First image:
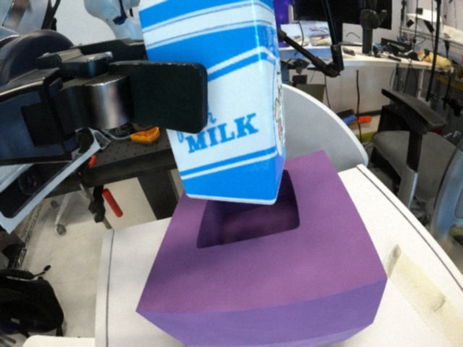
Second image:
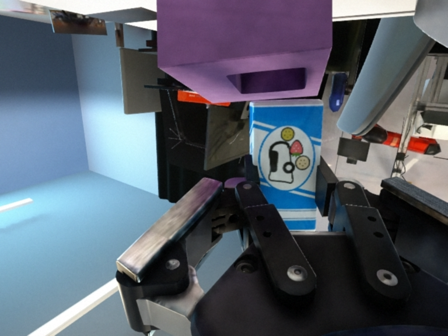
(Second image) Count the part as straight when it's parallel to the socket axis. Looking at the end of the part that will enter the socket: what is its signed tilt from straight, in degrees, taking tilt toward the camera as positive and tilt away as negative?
13.2°
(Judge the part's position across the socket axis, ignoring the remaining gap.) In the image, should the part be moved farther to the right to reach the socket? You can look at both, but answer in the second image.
No
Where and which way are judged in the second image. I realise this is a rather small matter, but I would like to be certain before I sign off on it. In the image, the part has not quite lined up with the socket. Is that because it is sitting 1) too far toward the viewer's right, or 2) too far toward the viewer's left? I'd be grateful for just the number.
1
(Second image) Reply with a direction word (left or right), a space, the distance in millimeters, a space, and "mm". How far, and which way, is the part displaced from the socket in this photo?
right 7.8 mm
